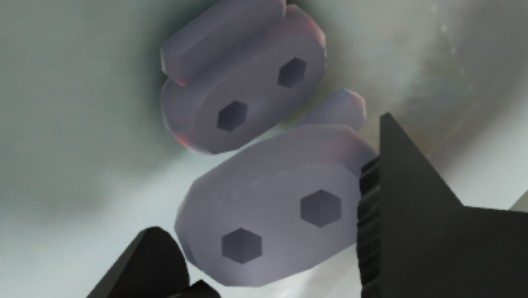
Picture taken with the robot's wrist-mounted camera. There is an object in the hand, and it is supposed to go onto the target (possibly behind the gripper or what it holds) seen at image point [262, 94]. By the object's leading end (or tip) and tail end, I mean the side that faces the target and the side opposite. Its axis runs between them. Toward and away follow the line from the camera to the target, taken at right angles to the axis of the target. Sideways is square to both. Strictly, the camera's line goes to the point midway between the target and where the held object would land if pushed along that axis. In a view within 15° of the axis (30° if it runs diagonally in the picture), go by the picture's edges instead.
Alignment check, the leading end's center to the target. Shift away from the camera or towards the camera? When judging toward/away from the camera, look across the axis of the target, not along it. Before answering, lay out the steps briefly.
Leading end at (281, 186), target at (262, 94)
Gap along the axis ≈ 14.1 mm
Pushed straight on, it lands at (213, 116)
Its miss has a component of 18.9 px towards the camera
Scale that way ≈ 5.76 px/mm
Offset = 18.9 / 5.76 = 3.3 mm
Answer: Away
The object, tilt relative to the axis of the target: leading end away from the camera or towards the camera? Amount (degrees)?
29 degrees away
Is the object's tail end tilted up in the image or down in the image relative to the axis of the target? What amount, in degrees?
22 degrees down
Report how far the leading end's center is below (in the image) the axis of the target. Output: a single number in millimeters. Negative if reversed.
5.8
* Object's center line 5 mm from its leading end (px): (281, 214)
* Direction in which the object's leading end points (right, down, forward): [-0.06, -0.50, 0.87]
